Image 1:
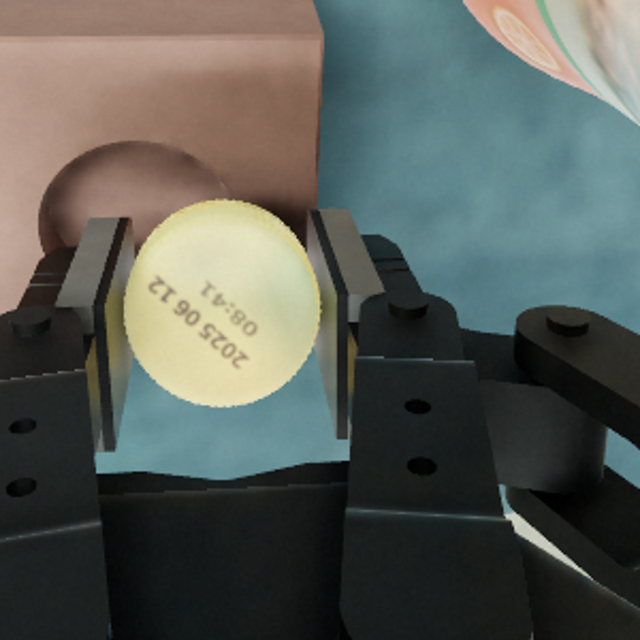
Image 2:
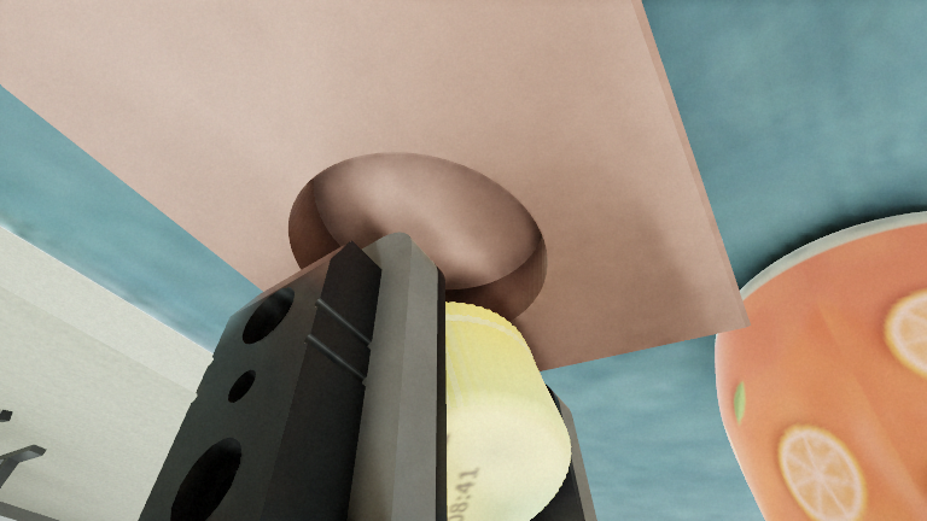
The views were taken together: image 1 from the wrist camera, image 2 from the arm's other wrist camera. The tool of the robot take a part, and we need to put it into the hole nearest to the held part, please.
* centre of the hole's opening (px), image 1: (138, 230)
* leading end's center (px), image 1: (222, 290)
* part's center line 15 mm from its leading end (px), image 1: (222, 309)
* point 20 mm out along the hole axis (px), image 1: (129, 297)
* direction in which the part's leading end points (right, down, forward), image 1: [-0.05, -0.05, 1.00]
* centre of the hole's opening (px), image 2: (416, 262)
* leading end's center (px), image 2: (428, 387)
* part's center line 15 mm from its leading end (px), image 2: (450, 481)
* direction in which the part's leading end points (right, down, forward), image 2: [-0.24, -0.53, 0.82]
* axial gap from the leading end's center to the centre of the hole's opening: 9.7 mm
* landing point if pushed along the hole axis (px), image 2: (438, 332)
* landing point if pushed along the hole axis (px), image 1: (221, 258)
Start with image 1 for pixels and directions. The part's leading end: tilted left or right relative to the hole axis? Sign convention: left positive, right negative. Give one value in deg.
-2
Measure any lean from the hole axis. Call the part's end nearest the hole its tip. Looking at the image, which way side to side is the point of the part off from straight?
Right
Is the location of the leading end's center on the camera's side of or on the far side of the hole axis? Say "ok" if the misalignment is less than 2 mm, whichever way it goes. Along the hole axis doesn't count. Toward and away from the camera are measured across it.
far side
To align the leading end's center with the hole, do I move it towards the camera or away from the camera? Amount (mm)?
towards, 5.1 mm
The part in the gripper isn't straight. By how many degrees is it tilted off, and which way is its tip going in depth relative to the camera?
24°, tip away from the camera
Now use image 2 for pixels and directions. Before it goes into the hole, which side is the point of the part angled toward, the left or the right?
It's angled toward the left.
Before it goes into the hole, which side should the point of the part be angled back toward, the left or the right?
It should be angled back toward the right.
